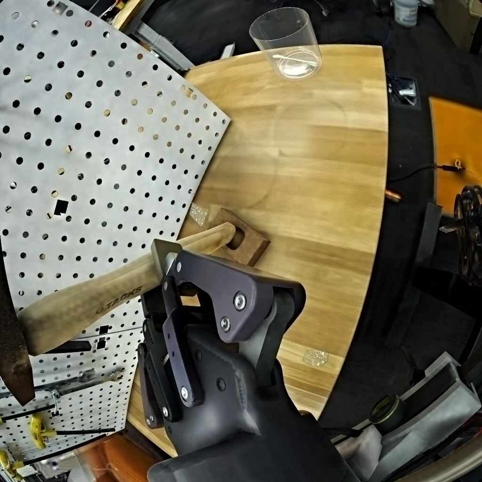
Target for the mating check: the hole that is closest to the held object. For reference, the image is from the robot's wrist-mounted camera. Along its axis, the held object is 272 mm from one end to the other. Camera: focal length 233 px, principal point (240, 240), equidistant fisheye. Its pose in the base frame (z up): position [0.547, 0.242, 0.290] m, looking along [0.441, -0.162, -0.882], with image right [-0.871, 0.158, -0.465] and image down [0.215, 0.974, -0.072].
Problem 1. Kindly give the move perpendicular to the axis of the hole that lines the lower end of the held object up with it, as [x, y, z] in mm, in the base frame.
[-3.3, 7.2, 0.0]
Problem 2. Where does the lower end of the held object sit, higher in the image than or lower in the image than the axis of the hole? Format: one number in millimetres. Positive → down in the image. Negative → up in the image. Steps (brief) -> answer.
Leading end at (227, 232), hole at (234, 238)
Gap along the axis ≈ 12.2 mm
Pushed straight in, it lands at (231, 233)
Its miss has a component of 4.1 px up in the image
Scale that way ≈ 0.76 px/mm
Offset = 4.1 / 0.76 = 5.4 mm
Answer: -5.4
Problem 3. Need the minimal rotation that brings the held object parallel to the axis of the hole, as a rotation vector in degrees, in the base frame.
[17, 7, 0]
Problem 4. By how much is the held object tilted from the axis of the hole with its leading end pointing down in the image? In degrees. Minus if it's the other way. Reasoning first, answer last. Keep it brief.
Leading end at (227, 232)
50 mm back along its center line: (211, 240)
If it were straight, that would be at (203, 228)
The difference has a component of 10.6 px down in the image
At about 0.93 px/mm, that's 10.6 / 0.93 = 11.4 mm
Its back end leans asin(11.4 / 50) = 13° that way, so its leading end points up in the image
Answer: -13
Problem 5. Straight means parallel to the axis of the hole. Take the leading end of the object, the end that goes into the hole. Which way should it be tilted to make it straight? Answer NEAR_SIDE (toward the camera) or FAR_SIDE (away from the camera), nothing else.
NEAR_SIDE
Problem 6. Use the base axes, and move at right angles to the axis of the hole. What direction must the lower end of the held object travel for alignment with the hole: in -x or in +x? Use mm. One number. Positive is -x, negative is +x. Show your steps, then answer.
Move down in the image ≈ 5.4 mm, along [0.37, 0.93, 0.00]
Move away from the camera ≈ -5.7 mm, along [0.93, -0.37, 0.00]
x: 5.4 × 0.37 + -5.7 × 0.93 = -3.3 mm
Answer: 3.3
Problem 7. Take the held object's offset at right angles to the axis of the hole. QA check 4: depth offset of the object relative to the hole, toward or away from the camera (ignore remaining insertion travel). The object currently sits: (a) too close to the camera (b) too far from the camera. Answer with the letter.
b
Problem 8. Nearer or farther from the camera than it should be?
farther
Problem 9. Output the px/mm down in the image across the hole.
0.8
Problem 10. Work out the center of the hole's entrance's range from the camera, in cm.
30.4 cm
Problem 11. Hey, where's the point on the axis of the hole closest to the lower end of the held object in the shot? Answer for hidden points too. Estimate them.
(230, 237)
